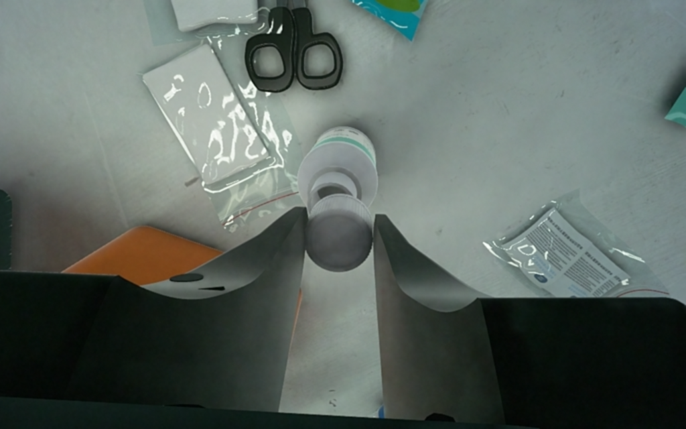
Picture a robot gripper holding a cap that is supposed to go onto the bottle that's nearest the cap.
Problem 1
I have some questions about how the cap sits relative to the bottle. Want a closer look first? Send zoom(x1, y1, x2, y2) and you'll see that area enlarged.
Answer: zoom(280, 170, 390, 280)
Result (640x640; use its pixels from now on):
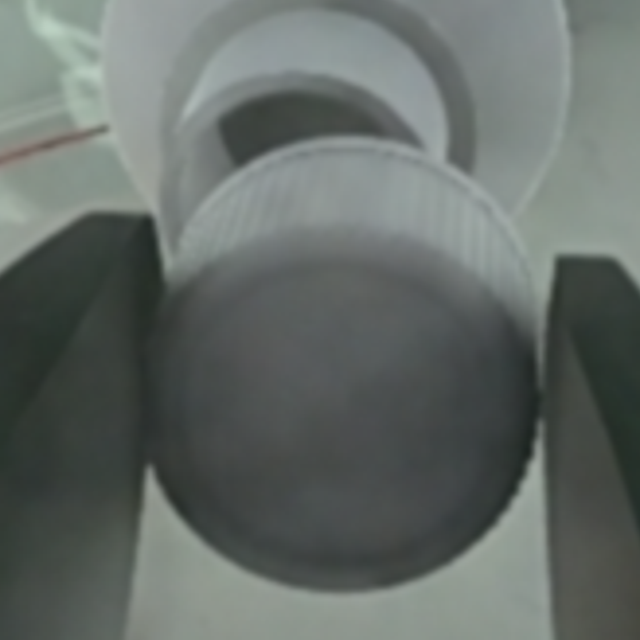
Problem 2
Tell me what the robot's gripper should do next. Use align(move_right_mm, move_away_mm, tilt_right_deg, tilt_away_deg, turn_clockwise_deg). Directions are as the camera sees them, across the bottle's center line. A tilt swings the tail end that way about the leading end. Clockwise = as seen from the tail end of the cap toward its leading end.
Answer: align(-5.8, -2.8, 0, 3, 0)
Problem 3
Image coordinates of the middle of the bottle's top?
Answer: (298, 207)
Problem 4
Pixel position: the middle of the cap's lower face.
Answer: (351, 315)
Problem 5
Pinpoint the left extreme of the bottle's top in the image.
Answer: (157, 177)
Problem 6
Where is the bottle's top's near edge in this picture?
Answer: (326, 73)
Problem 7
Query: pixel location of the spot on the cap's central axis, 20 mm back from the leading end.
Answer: (336, 417)
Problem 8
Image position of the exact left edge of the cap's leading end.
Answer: (169, 276)
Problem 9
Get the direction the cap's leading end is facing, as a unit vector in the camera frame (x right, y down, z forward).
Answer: [0.04, -0.32, 0.95]
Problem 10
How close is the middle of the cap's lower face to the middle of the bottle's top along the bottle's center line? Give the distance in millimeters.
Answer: 12.4 mm
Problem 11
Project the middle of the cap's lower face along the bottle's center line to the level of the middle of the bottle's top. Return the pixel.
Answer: (361, 254)
